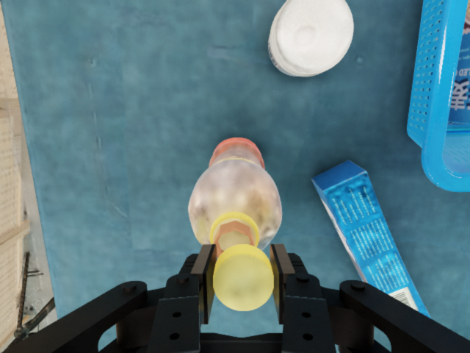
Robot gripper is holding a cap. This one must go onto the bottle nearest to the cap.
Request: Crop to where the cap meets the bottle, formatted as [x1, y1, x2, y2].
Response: [200, 210, 300, 310]
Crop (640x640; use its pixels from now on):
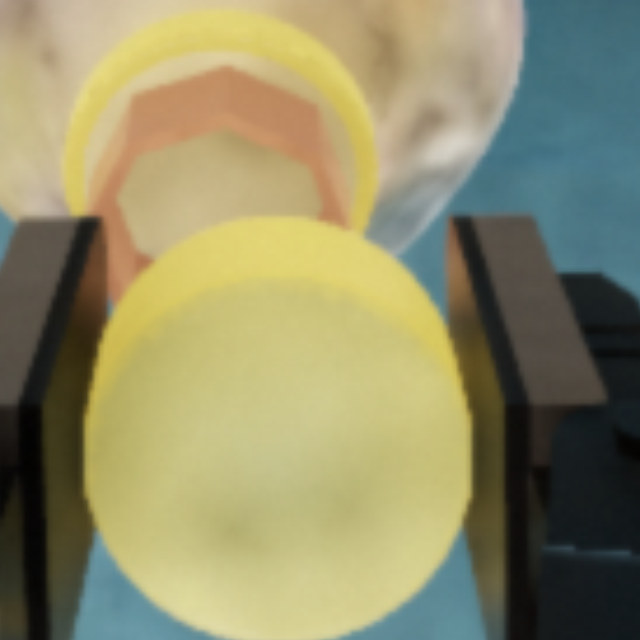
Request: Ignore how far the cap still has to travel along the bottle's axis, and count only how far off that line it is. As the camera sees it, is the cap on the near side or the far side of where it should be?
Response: the far side
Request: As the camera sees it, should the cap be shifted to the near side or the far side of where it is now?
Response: the near side
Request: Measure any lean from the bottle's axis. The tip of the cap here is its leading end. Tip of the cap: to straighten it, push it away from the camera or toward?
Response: Toward
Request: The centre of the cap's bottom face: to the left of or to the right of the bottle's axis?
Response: right
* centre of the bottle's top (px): (217, 237)
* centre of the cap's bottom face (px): (275, 384)
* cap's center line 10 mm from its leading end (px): (277, 444)
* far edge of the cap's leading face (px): (274, 553)
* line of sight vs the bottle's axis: 30°
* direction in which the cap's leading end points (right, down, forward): [0.01, -0.13, 0.99]
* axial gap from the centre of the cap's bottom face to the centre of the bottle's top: 15.5 mm
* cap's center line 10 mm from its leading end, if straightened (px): (277, 462)
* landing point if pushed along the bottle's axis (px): (273, 281)
